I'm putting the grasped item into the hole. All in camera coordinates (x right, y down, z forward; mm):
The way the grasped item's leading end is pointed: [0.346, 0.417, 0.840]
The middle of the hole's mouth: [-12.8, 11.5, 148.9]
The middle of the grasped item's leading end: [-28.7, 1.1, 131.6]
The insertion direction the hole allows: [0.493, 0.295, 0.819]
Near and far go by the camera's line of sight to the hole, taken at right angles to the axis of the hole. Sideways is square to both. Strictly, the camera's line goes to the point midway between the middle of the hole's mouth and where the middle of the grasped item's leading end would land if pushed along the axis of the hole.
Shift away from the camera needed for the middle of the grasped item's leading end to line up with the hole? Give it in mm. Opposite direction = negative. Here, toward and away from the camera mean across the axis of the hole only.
-5.4

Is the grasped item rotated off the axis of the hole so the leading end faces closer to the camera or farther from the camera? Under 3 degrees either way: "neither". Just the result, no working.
Farther

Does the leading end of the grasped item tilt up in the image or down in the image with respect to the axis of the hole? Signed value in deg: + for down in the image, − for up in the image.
+10

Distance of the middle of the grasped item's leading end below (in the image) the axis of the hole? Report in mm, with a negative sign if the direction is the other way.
-1.7
